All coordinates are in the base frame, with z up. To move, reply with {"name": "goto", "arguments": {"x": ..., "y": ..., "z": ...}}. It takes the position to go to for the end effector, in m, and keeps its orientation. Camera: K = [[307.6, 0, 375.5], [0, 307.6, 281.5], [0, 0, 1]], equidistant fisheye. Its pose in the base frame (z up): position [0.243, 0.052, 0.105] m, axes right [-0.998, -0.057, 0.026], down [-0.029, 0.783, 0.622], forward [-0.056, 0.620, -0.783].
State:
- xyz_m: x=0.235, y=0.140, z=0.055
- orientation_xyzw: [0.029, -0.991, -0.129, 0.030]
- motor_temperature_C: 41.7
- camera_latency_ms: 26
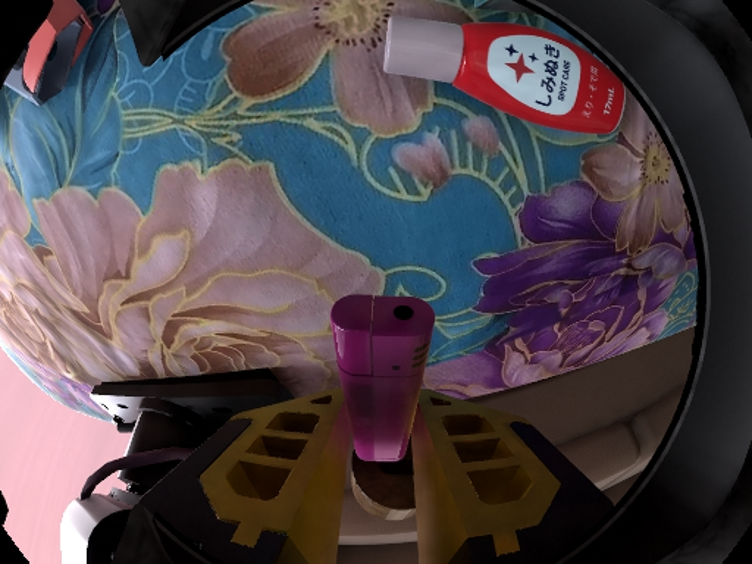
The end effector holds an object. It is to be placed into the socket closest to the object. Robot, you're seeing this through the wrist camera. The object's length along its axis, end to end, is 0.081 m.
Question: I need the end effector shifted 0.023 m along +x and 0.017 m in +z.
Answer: {"name": "goto", "arguments": {"x": 0.258, "y": 0.140, "z": 0.072}}
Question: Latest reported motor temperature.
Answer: 41.7 C
